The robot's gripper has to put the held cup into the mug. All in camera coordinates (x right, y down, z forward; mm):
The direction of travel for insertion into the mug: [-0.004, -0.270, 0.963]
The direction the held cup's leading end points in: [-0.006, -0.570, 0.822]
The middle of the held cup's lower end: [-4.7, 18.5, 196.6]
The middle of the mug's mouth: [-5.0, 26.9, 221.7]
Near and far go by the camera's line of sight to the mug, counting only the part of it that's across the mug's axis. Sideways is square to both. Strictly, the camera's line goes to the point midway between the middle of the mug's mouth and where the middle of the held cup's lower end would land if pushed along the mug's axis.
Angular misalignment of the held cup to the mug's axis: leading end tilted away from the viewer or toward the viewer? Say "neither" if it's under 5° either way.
toward
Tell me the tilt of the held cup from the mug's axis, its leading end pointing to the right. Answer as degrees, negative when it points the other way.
-1
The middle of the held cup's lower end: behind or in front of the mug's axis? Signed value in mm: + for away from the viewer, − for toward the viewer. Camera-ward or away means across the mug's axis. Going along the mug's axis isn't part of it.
-14.9
